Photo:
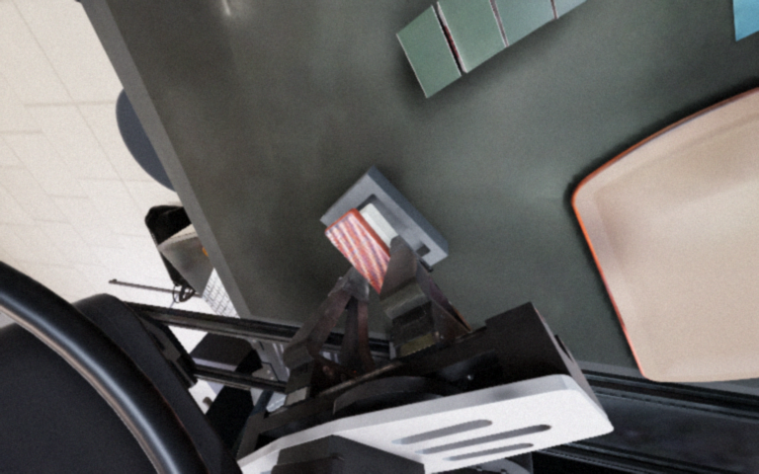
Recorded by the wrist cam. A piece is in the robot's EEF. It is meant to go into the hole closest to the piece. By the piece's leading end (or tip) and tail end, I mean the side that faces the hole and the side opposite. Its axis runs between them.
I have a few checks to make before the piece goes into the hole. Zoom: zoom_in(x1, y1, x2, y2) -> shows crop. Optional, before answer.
zoom_in(300, 140, 470, 310)
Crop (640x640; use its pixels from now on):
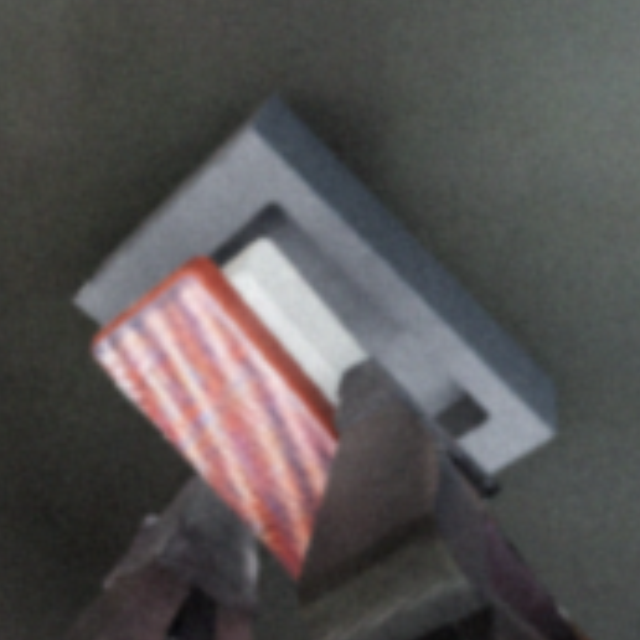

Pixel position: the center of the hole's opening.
(330, 356)

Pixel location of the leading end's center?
(315, 412)

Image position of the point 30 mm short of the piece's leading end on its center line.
(288, 492)

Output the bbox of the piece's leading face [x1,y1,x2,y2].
[141, 231, 487, 569]

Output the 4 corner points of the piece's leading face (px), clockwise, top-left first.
(141, 330), (266, 231), (487, 494), (357, 569)

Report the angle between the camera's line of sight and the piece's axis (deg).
29°

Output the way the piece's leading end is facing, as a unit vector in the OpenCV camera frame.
[0.17, -0.42, 0.89]

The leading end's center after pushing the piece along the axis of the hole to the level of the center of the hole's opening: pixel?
(342, 329)

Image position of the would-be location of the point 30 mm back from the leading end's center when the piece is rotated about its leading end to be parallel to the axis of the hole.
(283, 511)

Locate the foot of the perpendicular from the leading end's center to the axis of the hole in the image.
(301, 441)

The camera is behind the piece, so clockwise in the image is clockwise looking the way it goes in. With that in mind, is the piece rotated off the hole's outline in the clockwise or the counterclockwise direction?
It's rotated off in the clockwise direction.

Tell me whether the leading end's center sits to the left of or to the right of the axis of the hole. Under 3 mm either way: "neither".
neither

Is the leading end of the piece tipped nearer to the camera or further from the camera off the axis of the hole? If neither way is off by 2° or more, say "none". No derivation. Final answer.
Further

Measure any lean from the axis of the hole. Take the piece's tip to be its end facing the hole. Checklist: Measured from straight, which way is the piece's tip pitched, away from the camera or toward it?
The tip is pitched 8° away from the camera.

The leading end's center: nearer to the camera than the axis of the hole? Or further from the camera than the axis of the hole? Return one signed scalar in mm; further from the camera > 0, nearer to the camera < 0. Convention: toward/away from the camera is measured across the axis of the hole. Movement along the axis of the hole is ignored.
-8.1

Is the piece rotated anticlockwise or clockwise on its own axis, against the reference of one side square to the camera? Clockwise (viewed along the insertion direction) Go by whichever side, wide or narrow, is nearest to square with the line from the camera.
Clockwise

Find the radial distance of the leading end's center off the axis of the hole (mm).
8.2 mm
